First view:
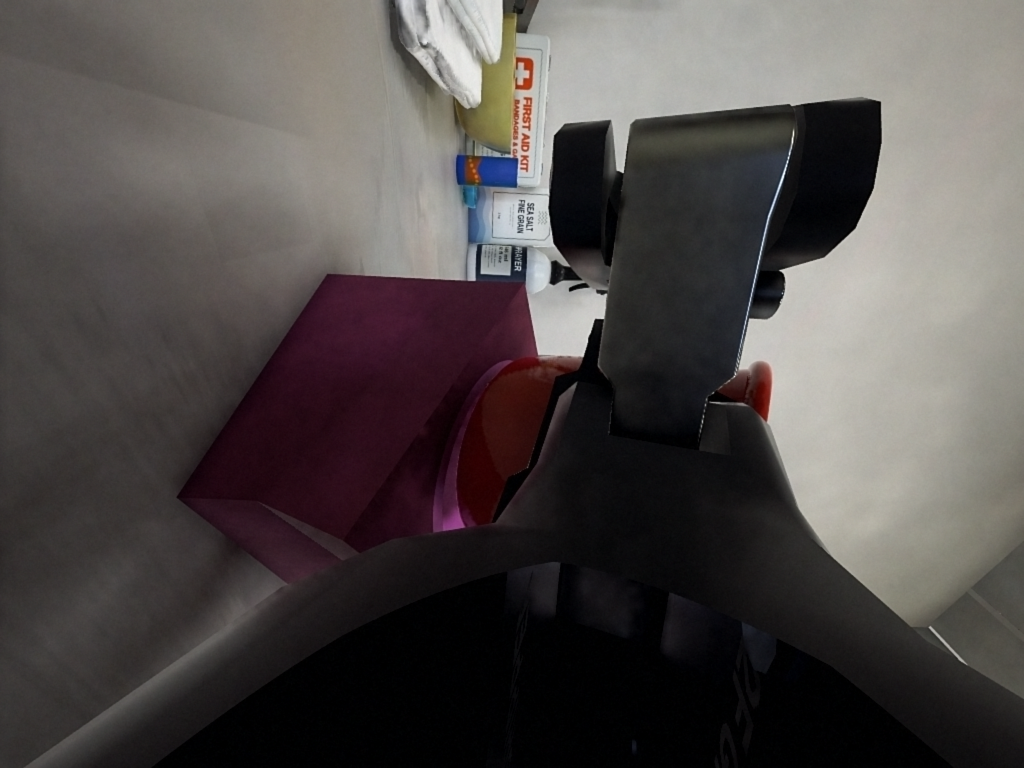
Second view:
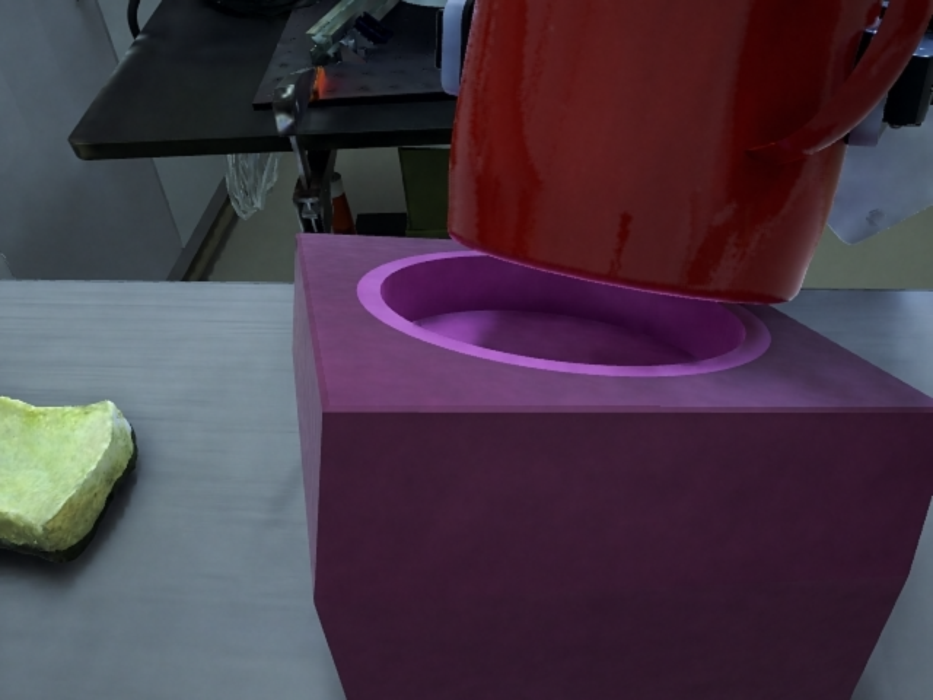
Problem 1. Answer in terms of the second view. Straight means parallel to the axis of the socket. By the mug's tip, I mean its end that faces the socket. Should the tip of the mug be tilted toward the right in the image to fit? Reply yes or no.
yes
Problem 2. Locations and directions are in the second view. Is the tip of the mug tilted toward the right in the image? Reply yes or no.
no
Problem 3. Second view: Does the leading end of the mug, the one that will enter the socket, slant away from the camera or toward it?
toward
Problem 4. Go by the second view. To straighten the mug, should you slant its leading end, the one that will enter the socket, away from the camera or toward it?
away
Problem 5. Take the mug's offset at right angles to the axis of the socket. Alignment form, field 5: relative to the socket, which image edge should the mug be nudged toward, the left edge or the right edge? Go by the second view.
Left edge
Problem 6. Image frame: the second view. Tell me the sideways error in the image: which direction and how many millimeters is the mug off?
Right, 11.1 mm
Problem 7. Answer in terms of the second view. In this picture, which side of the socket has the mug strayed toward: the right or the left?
It has strayed toward the right.
